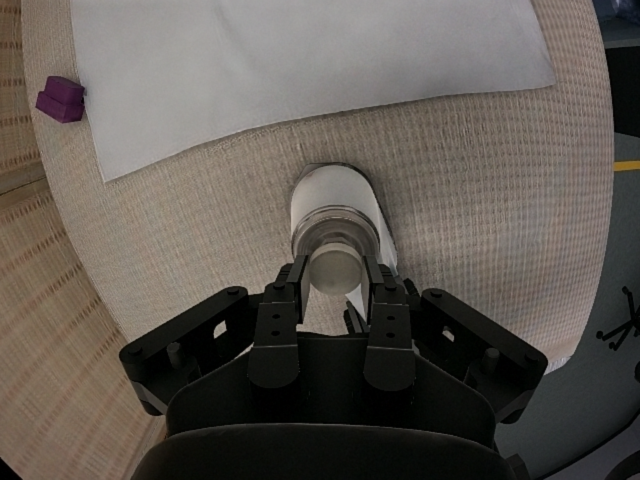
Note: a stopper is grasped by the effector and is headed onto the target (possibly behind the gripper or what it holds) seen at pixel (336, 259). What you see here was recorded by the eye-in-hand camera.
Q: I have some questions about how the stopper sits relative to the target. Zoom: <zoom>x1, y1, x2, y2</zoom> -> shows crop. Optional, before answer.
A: <zoom>290, 220, 390, 320</zoom>
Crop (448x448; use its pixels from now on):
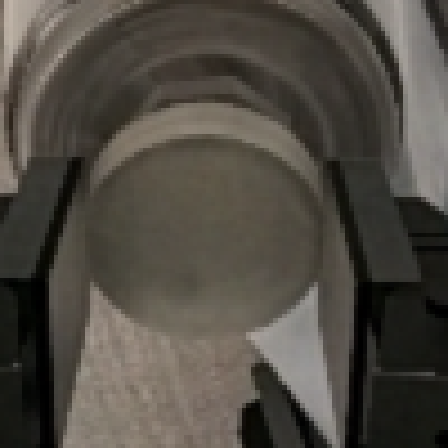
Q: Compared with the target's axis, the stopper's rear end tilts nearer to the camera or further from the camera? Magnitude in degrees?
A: Further, 3°
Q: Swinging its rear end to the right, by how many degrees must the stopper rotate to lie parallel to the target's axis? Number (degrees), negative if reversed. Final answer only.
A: 1
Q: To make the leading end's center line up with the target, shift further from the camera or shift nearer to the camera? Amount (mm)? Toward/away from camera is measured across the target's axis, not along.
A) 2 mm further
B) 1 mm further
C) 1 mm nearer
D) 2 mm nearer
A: D
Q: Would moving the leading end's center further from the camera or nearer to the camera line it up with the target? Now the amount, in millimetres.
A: Nearer, 2 mm
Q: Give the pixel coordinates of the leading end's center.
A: (204, 208)
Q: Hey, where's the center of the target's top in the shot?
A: (207, 178)
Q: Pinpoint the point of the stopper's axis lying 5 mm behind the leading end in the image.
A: (204, 229)
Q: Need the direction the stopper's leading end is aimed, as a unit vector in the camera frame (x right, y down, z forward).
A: [0.05, -0.45, 0.89]
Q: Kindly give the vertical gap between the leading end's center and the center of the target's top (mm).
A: 5 mm
